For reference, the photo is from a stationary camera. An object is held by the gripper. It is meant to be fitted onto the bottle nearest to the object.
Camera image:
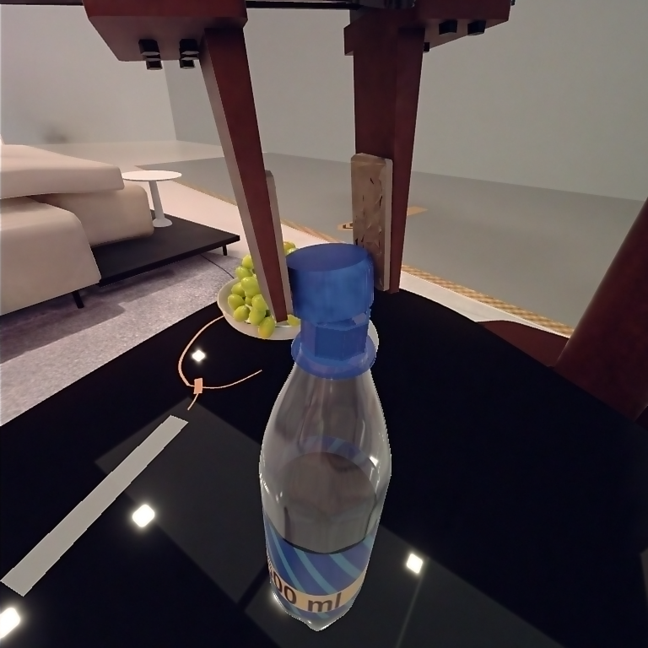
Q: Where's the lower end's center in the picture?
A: (329, 300)

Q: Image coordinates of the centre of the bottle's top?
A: (336, 311)

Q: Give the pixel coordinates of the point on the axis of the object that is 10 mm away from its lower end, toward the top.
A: (326, 273)

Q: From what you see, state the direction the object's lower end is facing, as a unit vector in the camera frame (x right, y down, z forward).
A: [0.09, 0.86, 0.50]

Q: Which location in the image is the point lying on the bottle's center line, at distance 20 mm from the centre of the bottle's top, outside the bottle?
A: (340, 256)

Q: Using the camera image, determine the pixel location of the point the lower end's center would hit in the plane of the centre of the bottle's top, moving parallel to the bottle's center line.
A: (328, 309)

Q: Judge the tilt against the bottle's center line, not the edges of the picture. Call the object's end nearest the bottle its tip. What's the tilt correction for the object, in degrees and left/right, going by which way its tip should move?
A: 8° left

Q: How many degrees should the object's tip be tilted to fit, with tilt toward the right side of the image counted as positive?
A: -8°

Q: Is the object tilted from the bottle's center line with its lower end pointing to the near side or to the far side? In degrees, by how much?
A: 2 degrees to the near side

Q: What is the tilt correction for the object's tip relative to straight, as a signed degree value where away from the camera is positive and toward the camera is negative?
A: +2°

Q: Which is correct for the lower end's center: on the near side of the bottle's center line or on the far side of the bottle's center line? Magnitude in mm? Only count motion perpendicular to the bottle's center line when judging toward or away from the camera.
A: 0.9 mm to the far side

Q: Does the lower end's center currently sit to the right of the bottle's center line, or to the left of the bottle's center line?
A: left

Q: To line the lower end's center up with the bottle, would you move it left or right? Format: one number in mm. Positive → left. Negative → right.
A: -2.8
